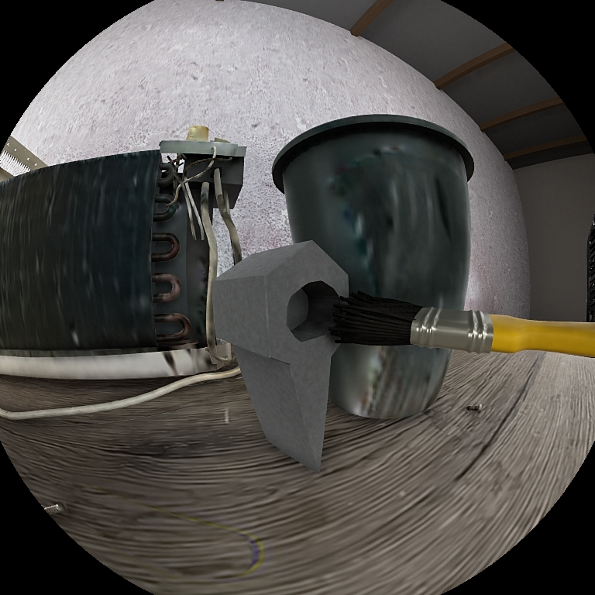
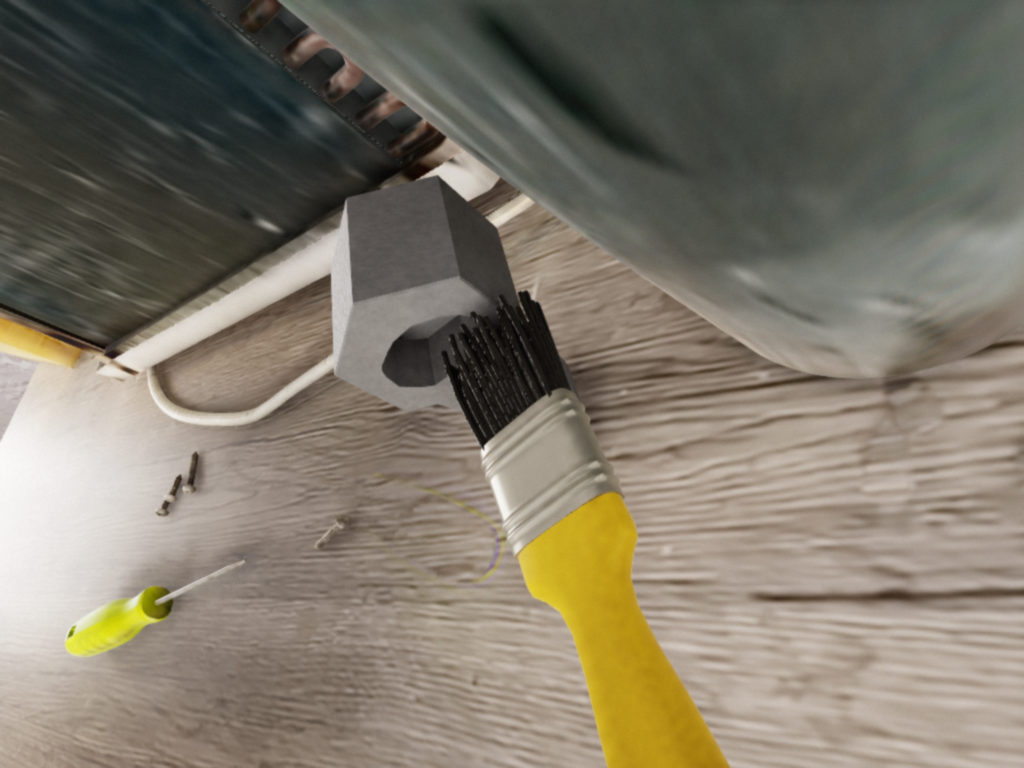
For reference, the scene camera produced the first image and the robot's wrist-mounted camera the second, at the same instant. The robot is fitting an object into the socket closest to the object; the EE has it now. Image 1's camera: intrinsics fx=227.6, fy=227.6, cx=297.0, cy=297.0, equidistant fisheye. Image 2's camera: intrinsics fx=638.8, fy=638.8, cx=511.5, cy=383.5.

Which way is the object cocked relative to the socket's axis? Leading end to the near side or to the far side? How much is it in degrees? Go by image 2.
far side, 1°

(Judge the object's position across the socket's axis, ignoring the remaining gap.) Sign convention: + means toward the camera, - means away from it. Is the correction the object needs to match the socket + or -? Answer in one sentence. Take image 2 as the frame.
The correction is -.

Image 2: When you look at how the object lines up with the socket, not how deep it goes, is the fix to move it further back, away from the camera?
Yes

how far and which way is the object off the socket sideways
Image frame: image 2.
15.5 mm right

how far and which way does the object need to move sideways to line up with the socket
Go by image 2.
15.5 mm left

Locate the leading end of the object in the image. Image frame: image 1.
[344, 315]

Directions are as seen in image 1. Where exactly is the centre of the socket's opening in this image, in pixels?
[316, 309]

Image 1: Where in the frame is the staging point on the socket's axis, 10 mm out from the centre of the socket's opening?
[338, 311]

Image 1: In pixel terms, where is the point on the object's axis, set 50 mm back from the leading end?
[469, 328]

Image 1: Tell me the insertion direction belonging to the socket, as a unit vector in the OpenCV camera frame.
[-0.69, -0.02, 0.72]

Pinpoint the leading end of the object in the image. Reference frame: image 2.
[488, 330]

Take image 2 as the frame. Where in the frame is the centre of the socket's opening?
[430, 352]

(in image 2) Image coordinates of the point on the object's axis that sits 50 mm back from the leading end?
[555, 497]

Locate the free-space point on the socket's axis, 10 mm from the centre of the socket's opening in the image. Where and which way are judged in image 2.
[435, 381]

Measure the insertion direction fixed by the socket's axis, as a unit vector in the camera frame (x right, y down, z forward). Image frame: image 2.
[-0.20, -0.76, 0.62]

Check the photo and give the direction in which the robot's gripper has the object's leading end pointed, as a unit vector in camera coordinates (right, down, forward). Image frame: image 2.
[-0.30, -0.73, 0.61]

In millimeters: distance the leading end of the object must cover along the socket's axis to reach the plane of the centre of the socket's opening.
1.4 mm

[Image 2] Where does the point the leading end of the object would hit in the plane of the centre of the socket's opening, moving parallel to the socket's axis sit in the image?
[487, 326]

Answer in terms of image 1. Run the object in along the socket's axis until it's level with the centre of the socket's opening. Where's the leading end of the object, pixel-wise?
[341, 315]

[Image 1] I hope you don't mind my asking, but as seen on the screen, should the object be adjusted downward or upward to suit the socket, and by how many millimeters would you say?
Upward, 1.5 mm

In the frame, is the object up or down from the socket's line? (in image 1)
It's down from the line in the frame.
